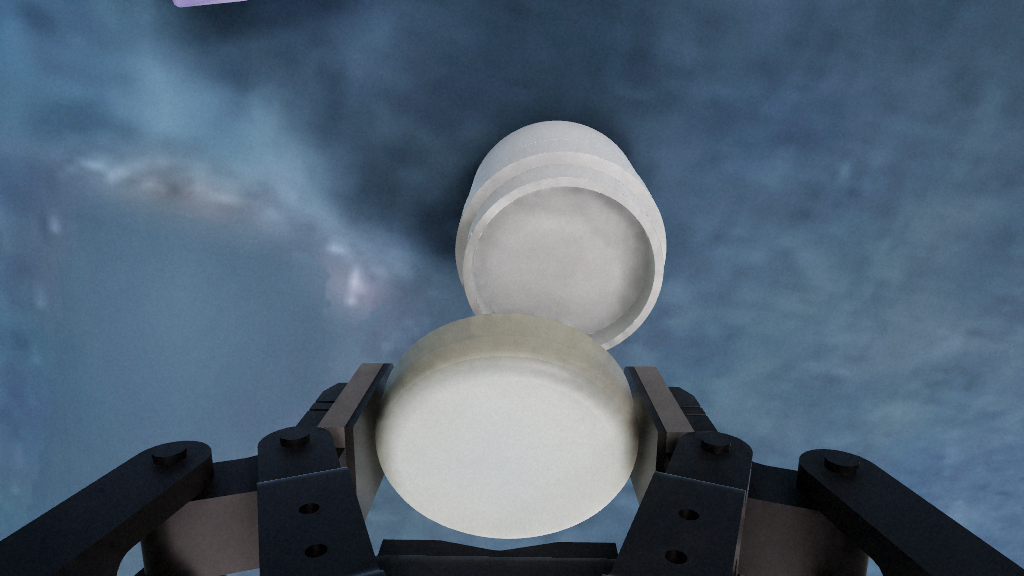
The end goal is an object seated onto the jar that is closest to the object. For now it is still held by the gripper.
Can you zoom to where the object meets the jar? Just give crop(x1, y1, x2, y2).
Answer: crop(210, 36, 750, 576)
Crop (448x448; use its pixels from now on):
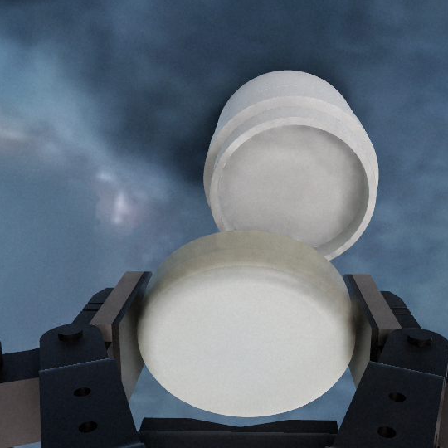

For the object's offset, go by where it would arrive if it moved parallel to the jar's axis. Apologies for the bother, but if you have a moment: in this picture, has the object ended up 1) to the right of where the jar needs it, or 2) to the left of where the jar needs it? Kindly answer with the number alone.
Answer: 2

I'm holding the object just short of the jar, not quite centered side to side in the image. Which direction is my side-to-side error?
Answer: Leftward.

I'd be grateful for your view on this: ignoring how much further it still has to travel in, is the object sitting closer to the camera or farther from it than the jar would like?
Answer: farther

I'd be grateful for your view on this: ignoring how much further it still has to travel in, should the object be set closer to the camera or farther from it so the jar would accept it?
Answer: closer

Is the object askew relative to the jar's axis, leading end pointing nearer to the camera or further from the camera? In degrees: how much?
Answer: 6° nearer

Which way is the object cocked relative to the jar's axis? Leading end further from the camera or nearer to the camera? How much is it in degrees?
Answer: 6° nearer
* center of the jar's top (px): (292, 198)
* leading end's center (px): (246, 314)
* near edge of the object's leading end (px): (242, 228)
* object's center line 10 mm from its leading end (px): (246, 341)
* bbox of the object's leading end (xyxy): [143, 229, 350, 383]
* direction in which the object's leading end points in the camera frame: [0.01, -0.53, 0.85]
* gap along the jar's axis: 12.1 mm
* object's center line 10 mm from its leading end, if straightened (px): (245, 338)
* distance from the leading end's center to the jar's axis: 30.9 mm
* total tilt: 6°
